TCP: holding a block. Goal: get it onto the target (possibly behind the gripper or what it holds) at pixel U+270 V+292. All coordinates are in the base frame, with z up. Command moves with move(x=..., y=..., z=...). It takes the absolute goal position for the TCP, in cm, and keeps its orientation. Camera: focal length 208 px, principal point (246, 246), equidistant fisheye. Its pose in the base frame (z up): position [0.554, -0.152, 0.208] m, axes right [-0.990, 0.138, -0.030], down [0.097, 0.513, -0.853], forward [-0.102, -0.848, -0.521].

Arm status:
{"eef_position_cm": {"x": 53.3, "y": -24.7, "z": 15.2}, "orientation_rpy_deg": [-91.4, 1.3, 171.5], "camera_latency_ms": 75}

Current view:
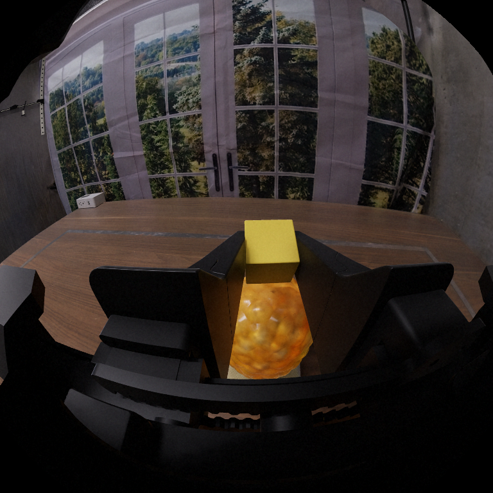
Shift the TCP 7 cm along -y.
move(x=53.3, y=-31.7, z=15.2)
